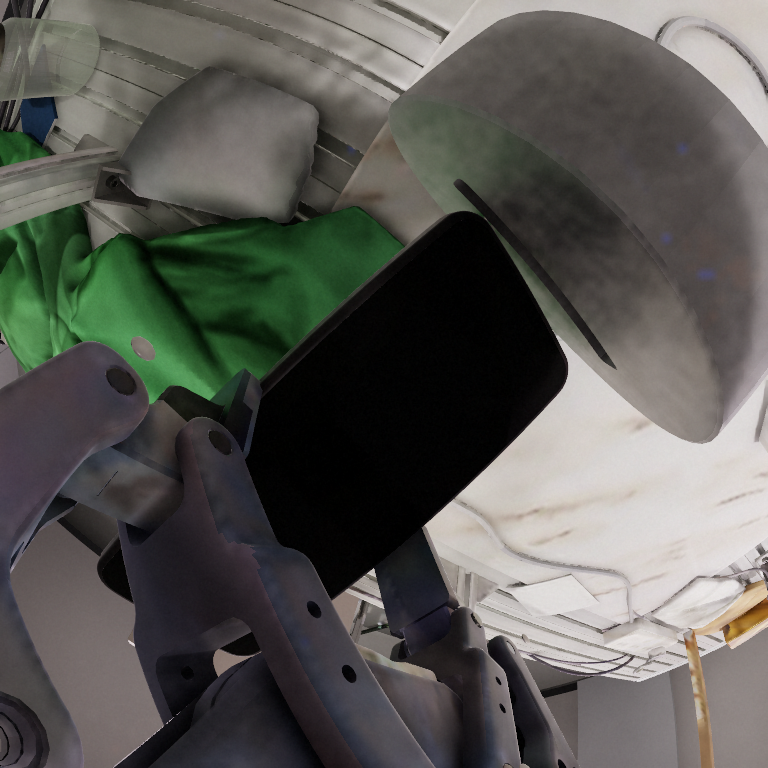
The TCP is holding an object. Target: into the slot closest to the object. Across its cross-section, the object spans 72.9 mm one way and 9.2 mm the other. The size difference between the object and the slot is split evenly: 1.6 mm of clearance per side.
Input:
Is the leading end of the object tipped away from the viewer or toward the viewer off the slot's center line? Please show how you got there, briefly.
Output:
If it were straight, the object would be seen about 81° from end-on
It's seen about 64° from end-on
Its back end leans 81 - 64 = 17° toward the viewer, so its leading end points away from the viewer
Answer: away

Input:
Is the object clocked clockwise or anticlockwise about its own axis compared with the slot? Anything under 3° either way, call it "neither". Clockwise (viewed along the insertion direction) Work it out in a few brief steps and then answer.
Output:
Across its leading end, its midline runs from [475, 212] to [565, 363]
Matched to the slot, that would run from [467, 215] to [574, 366]
So it's rolled about 10° clockwise
Answer: clockwise

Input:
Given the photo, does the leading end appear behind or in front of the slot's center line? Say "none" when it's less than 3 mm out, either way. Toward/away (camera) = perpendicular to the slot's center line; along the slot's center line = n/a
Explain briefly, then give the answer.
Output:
Leading end at [527, 294], slot at [545, 278]
Gap along the axis ≈ 5.2 mm
Pushed straight in, it lands at [538, 283]
Its miss has a component of 8.1 px away from the viewer
Scale that way ≈ 0.66 px/mm
Offset = 8.1 / 0.66 = 12.3 mm
Answer: behind

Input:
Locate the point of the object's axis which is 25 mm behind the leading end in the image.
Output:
[475, 345]

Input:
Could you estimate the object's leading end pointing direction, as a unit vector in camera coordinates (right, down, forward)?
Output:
[0.73, -0.68, 0.03]

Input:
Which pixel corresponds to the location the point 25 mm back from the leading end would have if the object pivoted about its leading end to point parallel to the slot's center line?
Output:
[472, 347]
